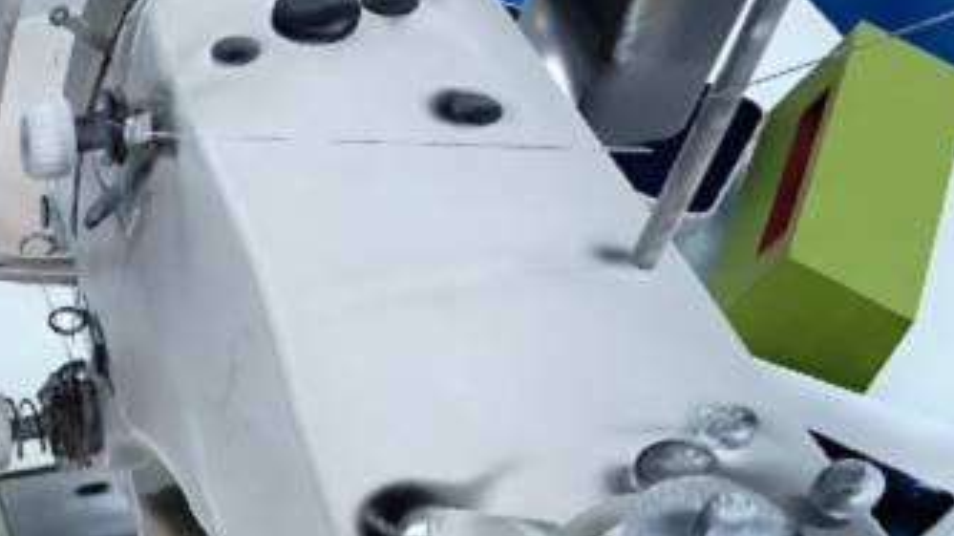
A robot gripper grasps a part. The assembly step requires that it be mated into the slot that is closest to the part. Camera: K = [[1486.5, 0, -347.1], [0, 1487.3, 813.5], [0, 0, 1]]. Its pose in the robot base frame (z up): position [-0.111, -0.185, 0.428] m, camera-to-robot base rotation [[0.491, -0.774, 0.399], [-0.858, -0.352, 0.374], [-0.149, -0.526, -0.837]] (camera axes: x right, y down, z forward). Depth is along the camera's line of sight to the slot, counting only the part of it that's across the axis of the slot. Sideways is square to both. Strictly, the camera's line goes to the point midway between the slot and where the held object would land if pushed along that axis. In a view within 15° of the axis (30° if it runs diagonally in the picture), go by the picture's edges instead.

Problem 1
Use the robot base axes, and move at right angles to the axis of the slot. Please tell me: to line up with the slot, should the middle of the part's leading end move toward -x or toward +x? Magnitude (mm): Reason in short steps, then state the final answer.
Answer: Move toward the bottom of the picture ≈ -9.0 mm, along [-0.51, 0.28, -0.82]
Move further from the camera ≈ -36.6 mm, along [0.86, 0.16, -0.48]
x: -9.0 × -0.51 + -36.6 × 0.86 = -26.9 mm
Answer: 26.9 mm -x
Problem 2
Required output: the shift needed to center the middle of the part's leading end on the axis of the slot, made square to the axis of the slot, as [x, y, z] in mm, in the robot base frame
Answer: [-27.0, -8.5, 24.9]
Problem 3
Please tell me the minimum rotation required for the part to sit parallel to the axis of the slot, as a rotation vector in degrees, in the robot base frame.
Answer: [9, -2, 6]
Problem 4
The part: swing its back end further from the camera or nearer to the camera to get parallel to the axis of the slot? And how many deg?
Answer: 10° nearer
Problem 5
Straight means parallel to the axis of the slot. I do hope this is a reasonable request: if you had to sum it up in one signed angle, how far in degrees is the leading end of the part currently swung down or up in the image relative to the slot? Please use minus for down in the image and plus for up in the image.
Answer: +4°
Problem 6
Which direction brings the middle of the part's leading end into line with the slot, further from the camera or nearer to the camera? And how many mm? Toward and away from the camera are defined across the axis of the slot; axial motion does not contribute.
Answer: Hard to tell from this view: probably between 47.0 mm nearer and 33.0 mm nearer. I'd look again from closer, or from another side.
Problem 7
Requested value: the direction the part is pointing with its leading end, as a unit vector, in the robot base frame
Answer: [-0.11, -0.98, -0.17]
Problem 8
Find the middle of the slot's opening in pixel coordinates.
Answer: [794, 169]
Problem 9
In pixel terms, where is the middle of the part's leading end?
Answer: [734, 175]
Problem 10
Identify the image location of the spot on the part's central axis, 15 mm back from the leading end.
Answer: [692, 158]
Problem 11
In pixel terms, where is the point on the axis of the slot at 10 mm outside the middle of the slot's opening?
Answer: [766, 155]
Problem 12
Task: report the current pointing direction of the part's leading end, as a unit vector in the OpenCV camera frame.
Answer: [0.81, 0.52, -0.27]
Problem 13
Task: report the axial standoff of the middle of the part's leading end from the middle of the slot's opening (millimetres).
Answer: 4.5
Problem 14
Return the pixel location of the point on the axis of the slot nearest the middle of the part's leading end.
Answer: [782, 163]
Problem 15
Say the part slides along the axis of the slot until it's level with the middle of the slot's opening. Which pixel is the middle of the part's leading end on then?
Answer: [746, 181]
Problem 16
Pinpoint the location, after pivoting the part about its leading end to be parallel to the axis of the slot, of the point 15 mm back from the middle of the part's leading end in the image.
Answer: [695, 156]
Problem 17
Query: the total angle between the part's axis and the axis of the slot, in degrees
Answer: 11
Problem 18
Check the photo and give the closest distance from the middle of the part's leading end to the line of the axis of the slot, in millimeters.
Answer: 37.7
